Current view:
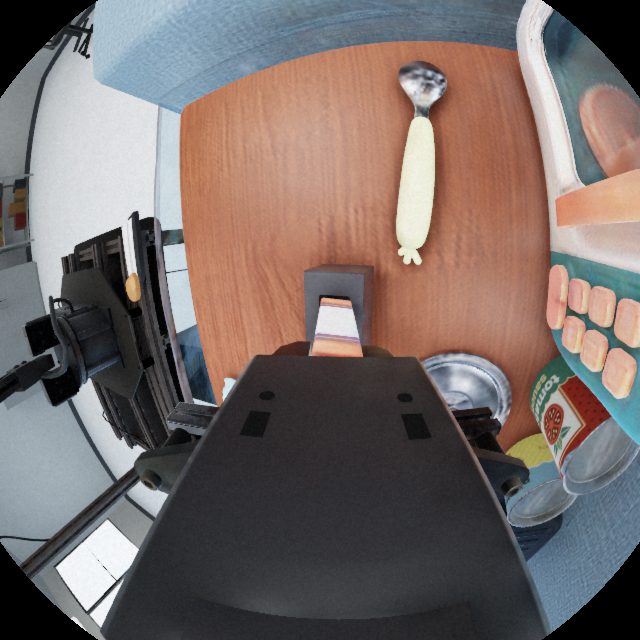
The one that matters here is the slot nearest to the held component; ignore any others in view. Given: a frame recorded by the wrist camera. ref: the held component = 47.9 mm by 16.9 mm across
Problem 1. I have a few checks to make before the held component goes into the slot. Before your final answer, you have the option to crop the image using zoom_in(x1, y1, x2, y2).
zoom_in(250, 260, 410, 420)
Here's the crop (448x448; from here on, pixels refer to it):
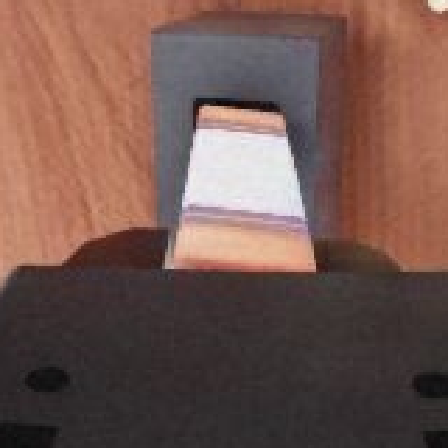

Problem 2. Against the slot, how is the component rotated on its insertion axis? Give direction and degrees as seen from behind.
Clockwise 7°

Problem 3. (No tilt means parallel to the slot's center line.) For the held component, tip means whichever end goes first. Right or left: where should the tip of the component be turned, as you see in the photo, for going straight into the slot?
right

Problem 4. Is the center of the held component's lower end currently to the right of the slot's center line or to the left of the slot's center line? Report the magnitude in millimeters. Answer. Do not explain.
0.4 mm left

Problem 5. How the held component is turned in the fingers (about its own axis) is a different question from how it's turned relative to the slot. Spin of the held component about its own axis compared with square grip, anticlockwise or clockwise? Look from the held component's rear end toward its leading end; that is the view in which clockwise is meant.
clockwise

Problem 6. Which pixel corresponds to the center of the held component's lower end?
(228, 217)

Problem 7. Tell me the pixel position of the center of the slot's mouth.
(236, 211)

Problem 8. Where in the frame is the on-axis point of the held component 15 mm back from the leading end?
(227, 247)

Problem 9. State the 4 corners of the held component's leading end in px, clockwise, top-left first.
(200, 103), (283, 112), (253, 318), (178, 310)

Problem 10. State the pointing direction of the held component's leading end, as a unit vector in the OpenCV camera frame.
[0.05, -0.33, 0.94]

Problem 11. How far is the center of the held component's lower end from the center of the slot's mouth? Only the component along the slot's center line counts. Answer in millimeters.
4.1 mm

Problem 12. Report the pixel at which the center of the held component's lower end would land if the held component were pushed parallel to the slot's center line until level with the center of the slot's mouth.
(234, 210)
